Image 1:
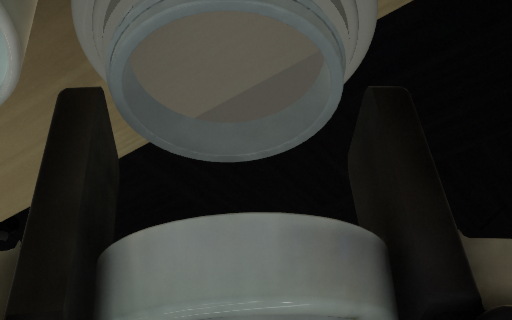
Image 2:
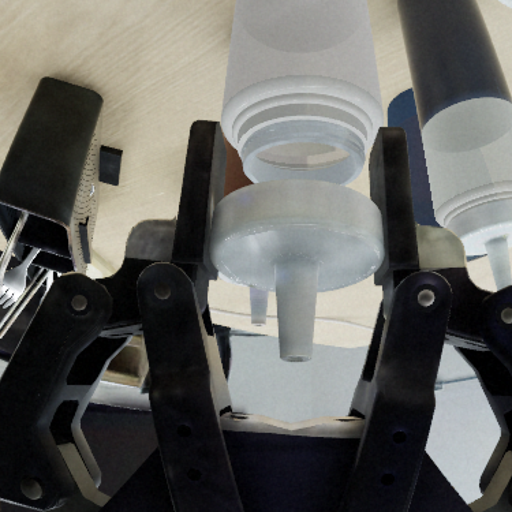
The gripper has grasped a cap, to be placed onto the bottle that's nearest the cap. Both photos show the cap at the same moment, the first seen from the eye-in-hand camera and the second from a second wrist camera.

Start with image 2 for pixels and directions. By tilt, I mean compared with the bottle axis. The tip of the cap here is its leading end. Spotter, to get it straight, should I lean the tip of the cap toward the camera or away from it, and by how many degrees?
Toward the camera, 8.0°
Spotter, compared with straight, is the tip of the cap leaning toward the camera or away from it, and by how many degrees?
Away from the camera, 8.0°
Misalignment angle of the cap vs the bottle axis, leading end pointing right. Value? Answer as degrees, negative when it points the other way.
0.8
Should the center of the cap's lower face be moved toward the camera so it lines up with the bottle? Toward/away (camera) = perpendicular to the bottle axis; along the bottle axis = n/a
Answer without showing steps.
no
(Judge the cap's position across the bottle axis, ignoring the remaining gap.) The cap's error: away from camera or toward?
Toward the camera.
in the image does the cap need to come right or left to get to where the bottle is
right
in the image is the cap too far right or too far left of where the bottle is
too far left
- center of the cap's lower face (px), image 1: (243, 267)
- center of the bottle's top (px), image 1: (227, 95)
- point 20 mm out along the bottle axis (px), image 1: (229, 212)
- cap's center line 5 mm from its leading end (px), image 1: (245, 302)
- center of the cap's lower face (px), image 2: (297, 224)
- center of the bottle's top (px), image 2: (303, 169)
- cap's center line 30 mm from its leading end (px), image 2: (296, 344)
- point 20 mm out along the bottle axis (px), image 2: (304, 235)
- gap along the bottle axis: 21.6 mm
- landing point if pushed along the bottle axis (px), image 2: (296, 148)
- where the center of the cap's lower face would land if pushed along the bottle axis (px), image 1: (240, 146)
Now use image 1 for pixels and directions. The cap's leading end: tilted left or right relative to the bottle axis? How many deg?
left, 0.9°
